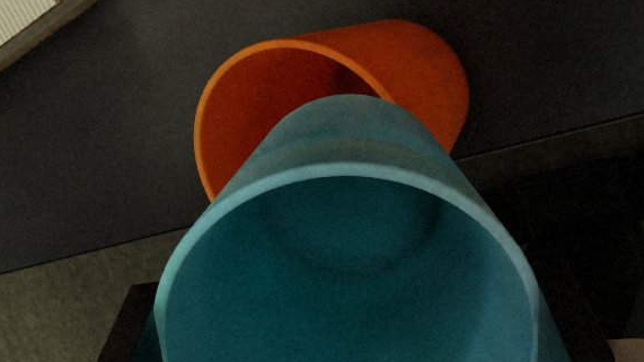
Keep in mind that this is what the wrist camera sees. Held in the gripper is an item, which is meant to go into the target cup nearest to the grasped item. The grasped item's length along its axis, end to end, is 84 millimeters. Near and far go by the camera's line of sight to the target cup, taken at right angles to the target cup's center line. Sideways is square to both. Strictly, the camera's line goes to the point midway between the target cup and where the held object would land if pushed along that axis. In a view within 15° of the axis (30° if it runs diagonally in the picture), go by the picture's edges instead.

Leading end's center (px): (349, 186)
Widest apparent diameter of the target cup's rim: 238 px
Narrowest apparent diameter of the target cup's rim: 195 px
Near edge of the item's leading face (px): (421, 120)
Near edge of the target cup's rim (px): (381, 97)
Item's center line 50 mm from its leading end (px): (348, 269)
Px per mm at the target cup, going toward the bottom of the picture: 3.2
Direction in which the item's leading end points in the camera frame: [0.05, -0.40, 0.92]
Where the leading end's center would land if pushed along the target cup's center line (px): (372, 167)
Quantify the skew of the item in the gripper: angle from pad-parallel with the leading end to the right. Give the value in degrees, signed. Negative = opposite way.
0
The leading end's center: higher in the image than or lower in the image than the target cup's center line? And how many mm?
Lower, 14.3 mm
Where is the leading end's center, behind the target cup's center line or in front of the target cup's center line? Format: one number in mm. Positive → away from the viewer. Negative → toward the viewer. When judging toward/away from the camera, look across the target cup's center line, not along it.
-20.3
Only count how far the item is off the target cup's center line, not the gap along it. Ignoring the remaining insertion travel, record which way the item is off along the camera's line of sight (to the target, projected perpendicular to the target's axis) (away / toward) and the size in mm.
Toward, 20.3 mm
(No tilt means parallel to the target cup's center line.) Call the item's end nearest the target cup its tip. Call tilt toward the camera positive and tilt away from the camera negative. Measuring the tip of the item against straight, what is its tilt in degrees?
-19°
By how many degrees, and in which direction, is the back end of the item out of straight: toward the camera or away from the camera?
19°, toward the camera
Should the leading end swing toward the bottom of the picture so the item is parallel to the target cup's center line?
Yes
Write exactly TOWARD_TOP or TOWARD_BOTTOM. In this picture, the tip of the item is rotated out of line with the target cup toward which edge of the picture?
TOWARD_TOP
